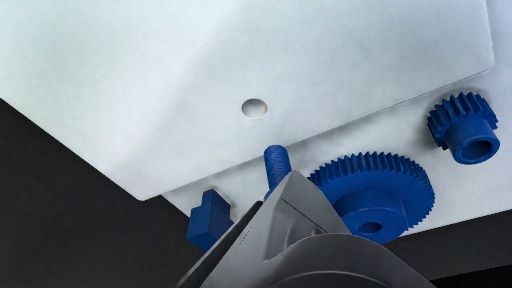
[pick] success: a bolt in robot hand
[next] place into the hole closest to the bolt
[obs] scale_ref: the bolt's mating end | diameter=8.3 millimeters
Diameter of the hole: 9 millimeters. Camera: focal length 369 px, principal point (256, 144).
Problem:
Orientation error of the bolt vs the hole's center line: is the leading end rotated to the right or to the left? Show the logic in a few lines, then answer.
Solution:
Leading end at (275, 153)
10 mm back along its center line: (279, 174)
If it were straight, that would be at (276, 176)
The difference has a component of 3.3 px to the right
At about 3.1 px/mm, that's 3.3 / 3.1 = 1.1 mm
Its tail end leans asin(1.1 / 10) = 6° that way, so its leading end points to the left
Answer: Left

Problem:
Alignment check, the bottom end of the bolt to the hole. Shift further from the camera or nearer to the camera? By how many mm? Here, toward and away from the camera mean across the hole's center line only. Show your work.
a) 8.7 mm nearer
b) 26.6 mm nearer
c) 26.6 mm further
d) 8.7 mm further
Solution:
Leading end at (275, 153), hole at (254, 109)
Gap along the axis ≈ 13.3 mm
Pushed straight in, it lands at (274, 127)
Its miss has a component of 18.1 px further from the camera
Scale that way ≈ 2.08 px/mm
Offset = 18.1 / 2.08 = 8.7 mm
Answer: a

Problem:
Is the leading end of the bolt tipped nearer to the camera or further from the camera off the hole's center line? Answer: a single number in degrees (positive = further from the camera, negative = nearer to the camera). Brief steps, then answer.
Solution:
If it were straight, the bolt would be seen about 47° from end-on
It's seen about 42° from end-on
Its tail end leans 47 - 42 = 5° nearer to the camera, so its leading end points further from the camera
Answer: 5

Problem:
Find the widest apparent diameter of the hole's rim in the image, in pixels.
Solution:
26

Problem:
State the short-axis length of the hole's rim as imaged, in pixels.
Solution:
20

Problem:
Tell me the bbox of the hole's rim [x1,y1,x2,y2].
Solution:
[241, 99, 267, 118]

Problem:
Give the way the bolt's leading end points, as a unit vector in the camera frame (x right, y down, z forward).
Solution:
[-0.09, -0.64, 0.76]

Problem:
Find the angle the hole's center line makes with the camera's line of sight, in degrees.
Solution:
40
